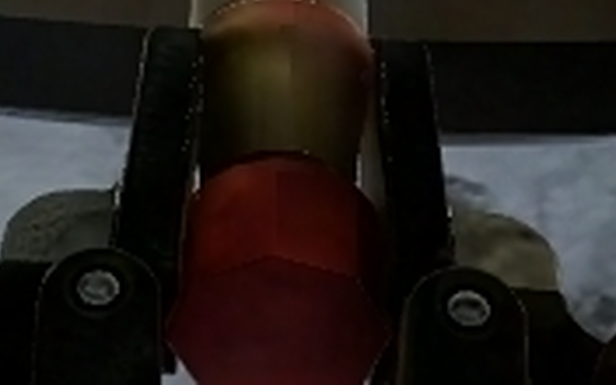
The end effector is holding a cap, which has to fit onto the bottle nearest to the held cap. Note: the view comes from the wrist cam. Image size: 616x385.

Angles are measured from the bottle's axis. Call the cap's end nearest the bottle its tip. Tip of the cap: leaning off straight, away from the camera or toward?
Away

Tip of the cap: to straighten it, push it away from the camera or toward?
Toward

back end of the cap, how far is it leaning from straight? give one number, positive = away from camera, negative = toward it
-4°
